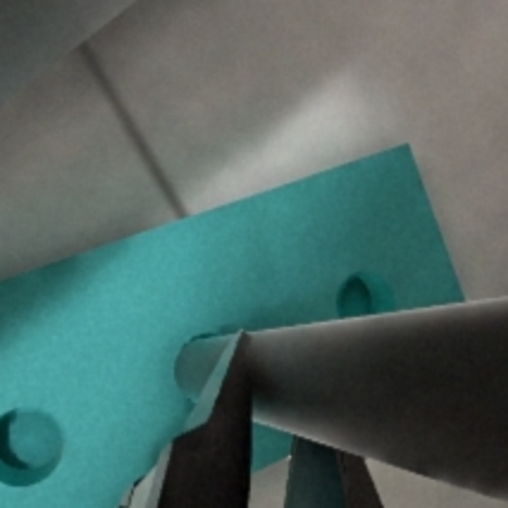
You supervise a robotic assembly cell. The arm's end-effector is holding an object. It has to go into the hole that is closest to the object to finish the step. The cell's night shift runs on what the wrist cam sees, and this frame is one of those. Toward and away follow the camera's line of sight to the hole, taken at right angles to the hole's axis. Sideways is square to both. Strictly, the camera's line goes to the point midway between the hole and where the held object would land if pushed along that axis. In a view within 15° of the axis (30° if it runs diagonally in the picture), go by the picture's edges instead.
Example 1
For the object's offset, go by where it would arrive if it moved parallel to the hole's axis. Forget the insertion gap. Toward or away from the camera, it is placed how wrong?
Too much toward the camera

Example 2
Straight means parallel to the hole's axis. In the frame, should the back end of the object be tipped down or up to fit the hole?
down
